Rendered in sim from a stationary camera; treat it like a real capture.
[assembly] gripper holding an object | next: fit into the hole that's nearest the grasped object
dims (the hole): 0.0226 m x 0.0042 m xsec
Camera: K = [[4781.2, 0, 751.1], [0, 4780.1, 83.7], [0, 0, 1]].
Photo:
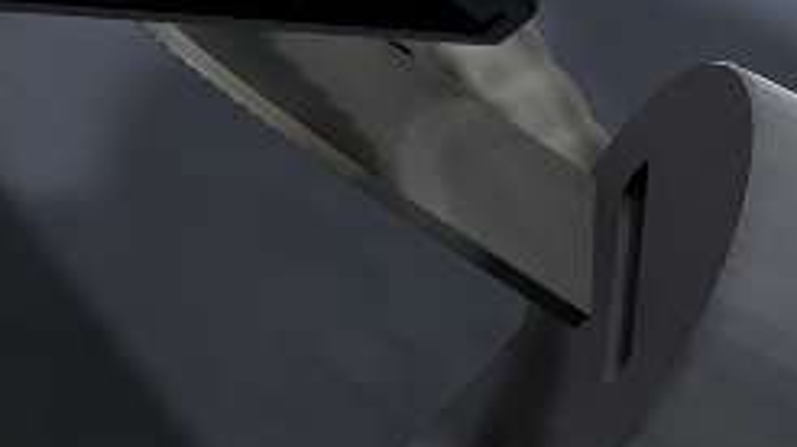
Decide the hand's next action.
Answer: Swing the object's tail end 4° toward the bottom of the picture, pivoting on its leading end. Roll it 13° clockwise, as seen from its tail end. Shift the object 4.9 mm nearer to the camera. Then slide it straight in.

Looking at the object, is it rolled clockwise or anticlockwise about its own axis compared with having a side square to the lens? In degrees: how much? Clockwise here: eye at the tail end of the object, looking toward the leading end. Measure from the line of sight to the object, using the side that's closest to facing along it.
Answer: Clockwise, 31°
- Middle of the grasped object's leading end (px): (591, 255)
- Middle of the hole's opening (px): (626, 271)
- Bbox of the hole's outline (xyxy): [602, 156, 649, 390]
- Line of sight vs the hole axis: 69°
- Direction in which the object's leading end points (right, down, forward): [0.80, 0.47, 0.38]
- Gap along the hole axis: 1.5 mm
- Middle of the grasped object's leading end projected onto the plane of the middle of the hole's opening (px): (606, 262)
